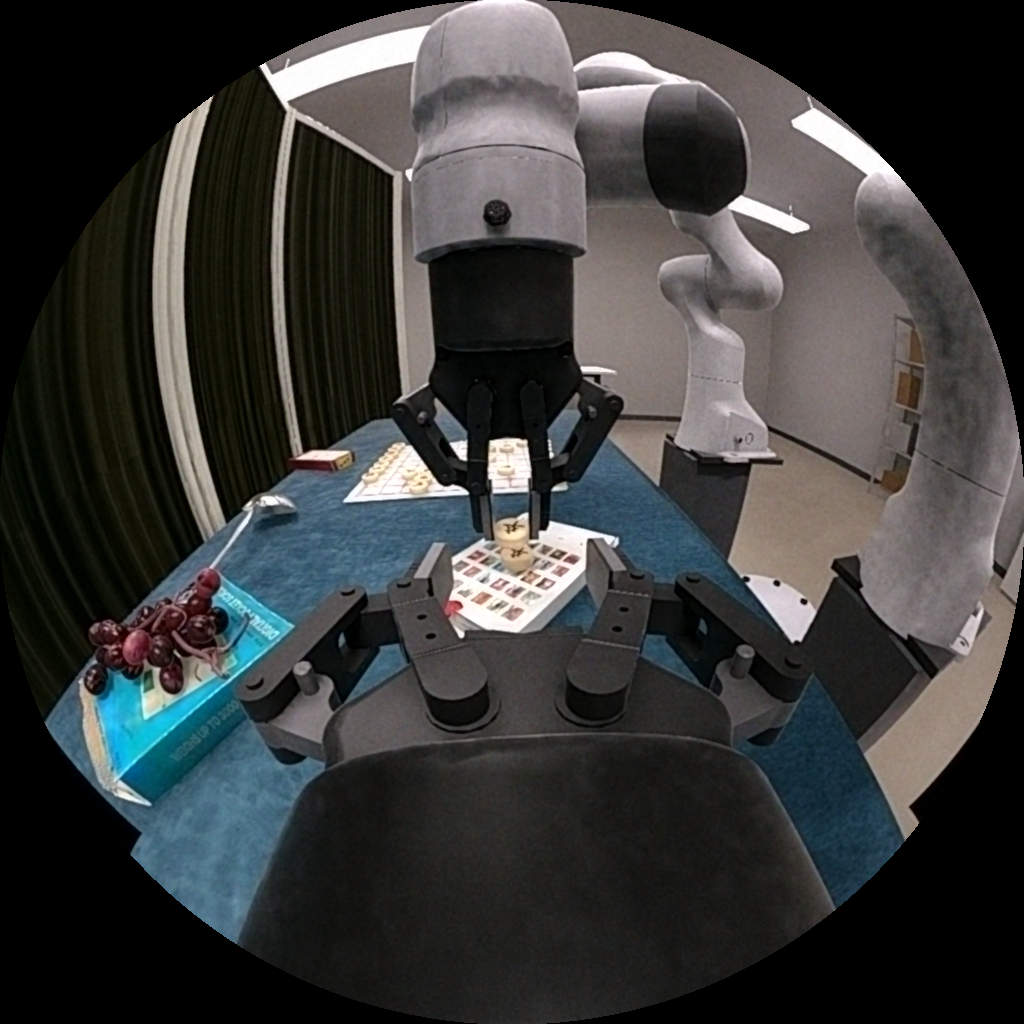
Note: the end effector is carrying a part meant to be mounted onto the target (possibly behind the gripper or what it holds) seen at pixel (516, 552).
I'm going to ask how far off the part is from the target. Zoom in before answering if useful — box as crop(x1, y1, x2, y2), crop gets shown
crop(460, 510, 570, 620)
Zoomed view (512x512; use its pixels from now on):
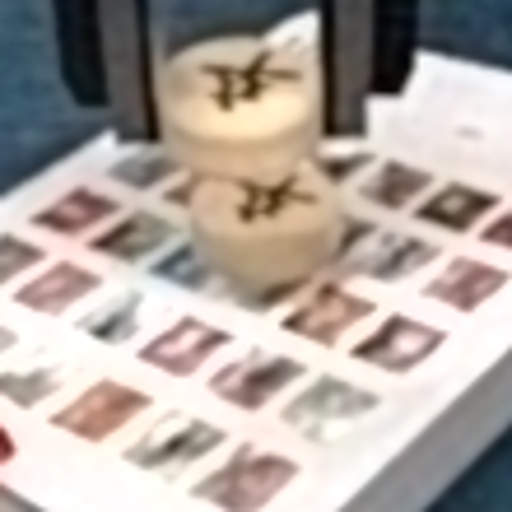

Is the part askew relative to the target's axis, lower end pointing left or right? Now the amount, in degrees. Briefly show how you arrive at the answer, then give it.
Lower end at [242, 135]
10 mm back along its center line: [239, 80]
If it were straight, that would be at [239, 77]
The difference has a component of 0.2 px left
At about 6.83 px/mm, that's 0.2 / 6.83 = 0.0 mm
Its rear end leans asin(0.0 / 10) = 0° that way
=> 0 deg

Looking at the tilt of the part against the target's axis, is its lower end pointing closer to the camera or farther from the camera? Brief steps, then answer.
If it were straight, the part would be seen about 60° from end-on
It's seen about 55° from end-on
Its rear end leans 60 - 55 = 5° closer to the camera, so its lower end points farther from the camera
=> farther

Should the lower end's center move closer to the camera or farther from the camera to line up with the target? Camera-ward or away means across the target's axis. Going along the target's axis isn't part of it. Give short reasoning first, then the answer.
Lower end at [242, 135], target at [264, 197]
Gap along the axis ≈ 21.7 mm
Pushed straight on, it lands at [246, 255]
Its miss has a component of 57.4 px closer to the camera
Scale that way ≈ 3.44 px/mm
Offset = 57.4 / 3.44 = 16.7 mm
=> farther

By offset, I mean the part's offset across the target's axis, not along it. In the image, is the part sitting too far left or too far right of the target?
Left

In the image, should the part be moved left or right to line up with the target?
Right

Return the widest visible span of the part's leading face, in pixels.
169

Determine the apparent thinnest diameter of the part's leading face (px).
97

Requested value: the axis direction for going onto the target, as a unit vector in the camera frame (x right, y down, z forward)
[0.03, 0.90, 0.44]

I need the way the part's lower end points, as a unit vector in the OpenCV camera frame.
[0.03, 0.86, 0.51]

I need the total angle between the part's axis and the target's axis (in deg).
5
